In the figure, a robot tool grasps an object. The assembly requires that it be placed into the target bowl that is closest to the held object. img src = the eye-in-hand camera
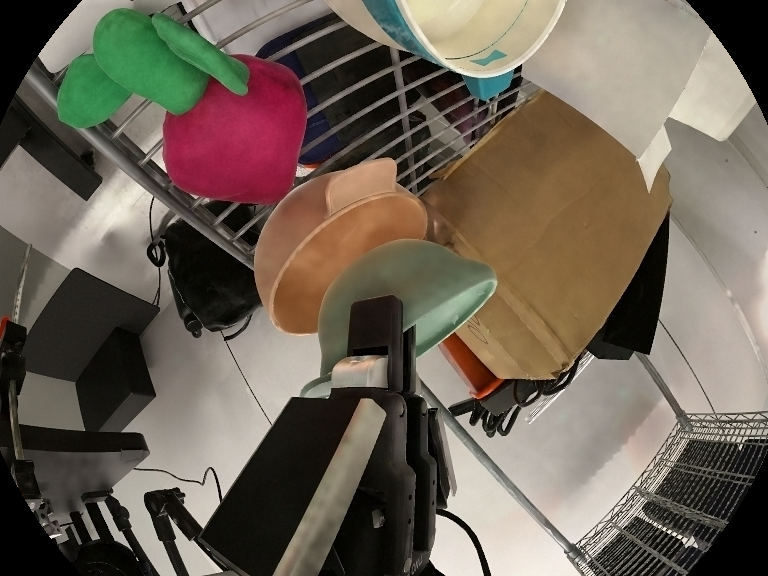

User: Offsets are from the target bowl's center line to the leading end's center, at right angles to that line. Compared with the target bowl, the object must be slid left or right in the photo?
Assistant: Left
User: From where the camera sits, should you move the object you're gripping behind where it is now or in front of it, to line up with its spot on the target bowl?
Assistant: In front
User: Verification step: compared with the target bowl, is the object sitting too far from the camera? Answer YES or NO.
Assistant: YES
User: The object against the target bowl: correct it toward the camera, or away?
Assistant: toward the camera
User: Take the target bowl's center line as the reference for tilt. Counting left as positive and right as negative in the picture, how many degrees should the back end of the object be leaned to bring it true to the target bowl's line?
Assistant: -6°
